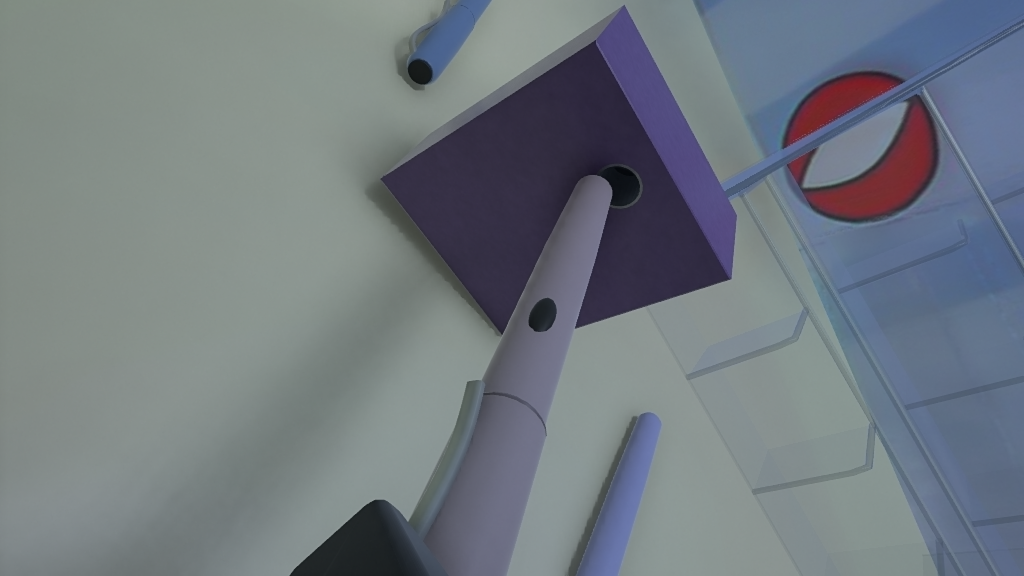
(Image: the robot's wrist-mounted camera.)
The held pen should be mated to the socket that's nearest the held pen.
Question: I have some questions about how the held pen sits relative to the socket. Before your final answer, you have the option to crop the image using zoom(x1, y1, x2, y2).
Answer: zoom(540, 150, 670, 280)
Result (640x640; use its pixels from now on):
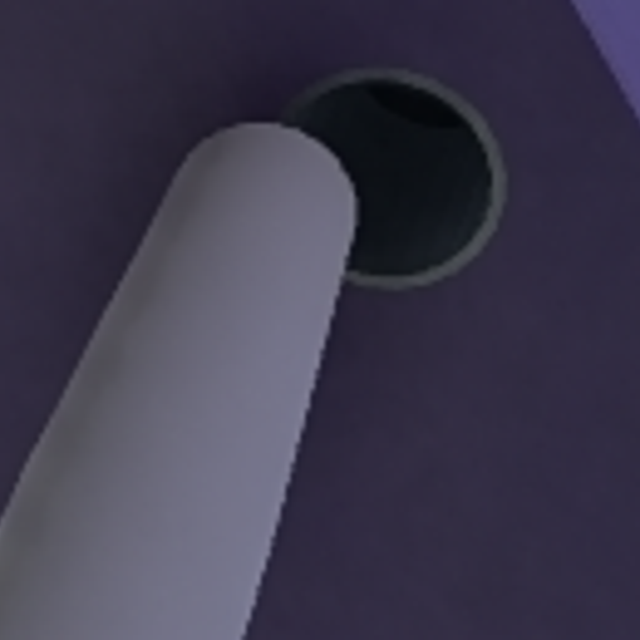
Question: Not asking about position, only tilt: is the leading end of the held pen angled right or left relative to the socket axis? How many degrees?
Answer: left, 2 degrees
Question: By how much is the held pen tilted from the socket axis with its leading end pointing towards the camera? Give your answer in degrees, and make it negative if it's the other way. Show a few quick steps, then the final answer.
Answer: Leading end at (269, 193)
30 mm back along its center line: (162, 469)
If it were straight, that would be at (125, 490)
The difference has a component of 33.2 px closer to the camera
At about 17.57 px/mm, that's 33.2 / 17.57 = 1.9 mm
Its rear end leans asin(1.9 / 30) = 4° that way, so its leading end points farther from the camera
=> -4
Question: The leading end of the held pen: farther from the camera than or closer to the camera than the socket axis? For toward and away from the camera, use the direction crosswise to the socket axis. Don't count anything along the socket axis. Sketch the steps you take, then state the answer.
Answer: Leading end at (269, 193), socket at (382, 180)
Gap along the axis ≈ 2.9 mm
Pushed straight in, it lands at (281, 169)
Its miss has a component of 29.7 px farther from the camera
Scale that way ≈ 16.37 px/mm
Offset = 29.7 / 16.37 = 1.8 mm
=> farther
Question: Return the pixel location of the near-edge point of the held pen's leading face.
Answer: (301, 119)
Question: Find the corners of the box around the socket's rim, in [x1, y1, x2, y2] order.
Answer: [275, 79, 492, 277]
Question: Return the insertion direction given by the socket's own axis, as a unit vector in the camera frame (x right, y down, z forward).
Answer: [0.33, -0.58, 0.74]
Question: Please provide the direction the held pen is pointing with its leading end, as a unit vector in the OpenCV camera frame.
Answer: [0.27, -0.56, 0.79]
